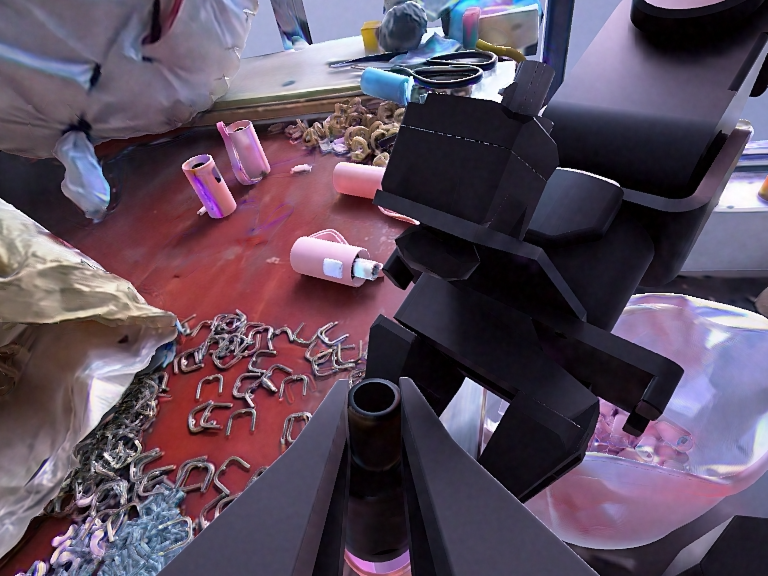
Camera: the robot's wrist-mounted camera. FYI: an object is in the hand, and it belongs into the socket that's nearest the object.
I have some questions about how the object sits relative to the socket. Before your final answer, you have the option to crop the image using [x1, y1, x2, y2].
[210, 276, 510, 576]
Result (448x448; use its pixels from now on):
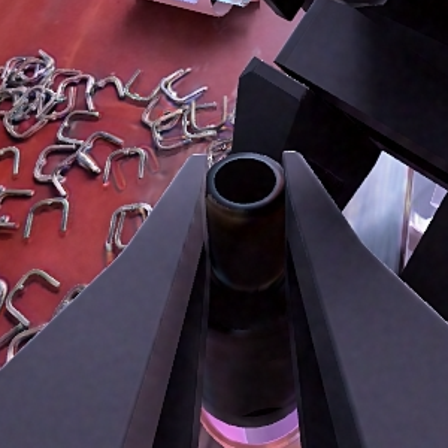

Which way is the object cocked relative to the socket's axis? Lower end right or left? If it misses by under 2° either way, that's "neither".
left

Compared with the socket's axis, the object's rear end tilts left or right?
right

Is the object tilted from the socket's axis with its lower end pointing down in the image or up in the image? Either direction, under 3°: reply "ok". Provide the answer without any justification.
down

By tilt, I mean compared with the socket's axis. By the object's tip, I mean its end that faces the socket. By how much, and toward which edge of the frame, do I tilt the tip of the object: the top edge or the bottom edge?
15.1° toward the top edge
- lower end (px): (250, 359)
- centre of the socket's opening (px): (257, 366)
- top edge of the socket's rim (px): (257, 299)
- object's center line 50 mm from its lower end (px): (245, 191)
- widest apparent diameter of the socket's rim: 145 px
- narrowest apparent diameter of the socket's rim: 124 px
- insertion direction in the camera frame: [0.18, 0.69, 0.70]
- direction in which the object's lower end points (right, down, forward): [0.01, 0.86, 0.51]
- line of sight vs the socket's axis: 17.5°
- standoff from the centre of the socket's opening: 5.1 mm
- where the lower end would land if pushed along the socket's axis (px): (255, 366)
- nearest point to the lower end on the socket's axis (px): (252, 359)
